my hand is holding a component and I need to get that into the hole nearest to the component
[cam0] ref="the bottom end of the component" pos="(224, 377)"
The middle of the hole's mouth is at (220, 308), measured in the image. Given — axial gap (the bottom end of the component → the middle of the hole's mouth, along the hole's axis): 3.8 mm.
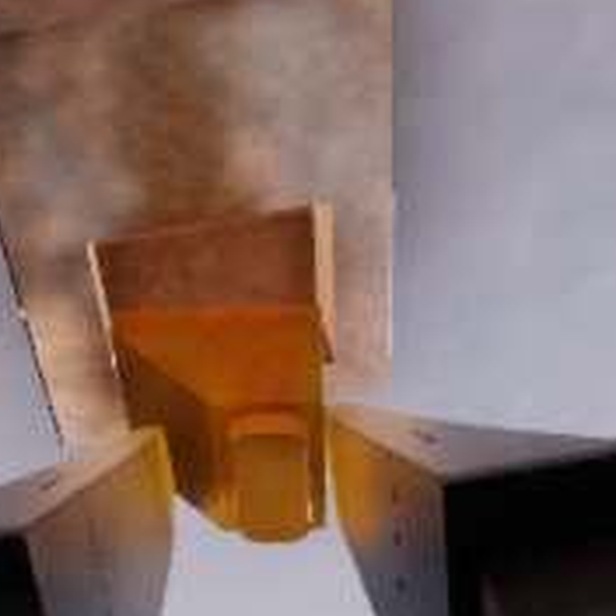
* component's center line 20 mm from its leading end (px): (218, 477)
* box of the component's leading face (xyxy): [111, 303, 325, 441]
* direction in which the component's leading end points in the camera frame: [0.04, -0.62, 0.78]
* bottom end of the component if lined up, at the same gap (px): (224, 325)
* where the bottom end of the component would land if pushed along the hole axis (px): (220, 360)
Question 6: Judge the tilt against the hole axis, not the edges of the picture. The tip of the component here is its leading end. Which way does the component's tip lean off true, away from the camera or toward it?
Away
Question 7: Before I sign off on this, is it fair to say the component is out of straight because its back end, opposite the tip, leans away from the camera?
No
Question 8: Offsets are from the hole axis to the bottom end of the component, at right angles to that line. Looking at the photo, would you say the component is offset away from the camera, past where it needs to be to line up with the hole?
Yes
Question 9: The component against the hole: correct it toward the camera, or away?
toward the camera
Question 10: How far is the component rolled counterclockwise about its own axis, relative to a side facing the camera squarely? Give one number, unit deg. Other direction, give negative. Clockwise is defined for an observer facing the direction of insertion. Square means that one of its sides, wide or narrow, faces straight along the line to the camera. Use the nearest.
+6.5
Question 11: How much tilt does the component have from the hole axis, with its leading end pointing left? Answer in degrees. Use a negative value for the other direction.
-11.4
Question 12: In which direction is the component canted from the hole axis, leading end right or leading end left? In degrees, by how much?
right, 11.4°
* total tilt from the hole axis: 11.7°
